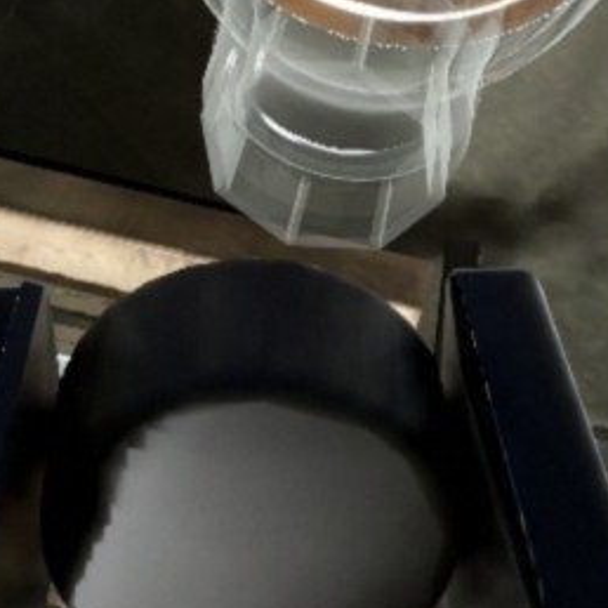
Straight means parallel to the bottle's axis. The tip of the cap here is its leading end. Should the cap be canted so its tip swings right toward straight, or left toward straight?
Right

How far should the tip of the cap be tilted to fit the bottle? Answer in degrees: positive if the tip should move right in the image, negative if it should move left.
+10°

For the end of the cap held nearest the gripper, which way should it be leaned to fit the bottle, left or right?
left

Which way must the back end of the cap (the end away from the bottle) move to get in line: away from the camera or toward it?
Away from the camera

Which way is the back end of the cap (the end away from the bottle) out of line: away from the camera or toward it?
Toward it

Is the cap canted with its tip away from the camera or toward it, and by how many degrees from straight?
Tip away from the camera, 11°
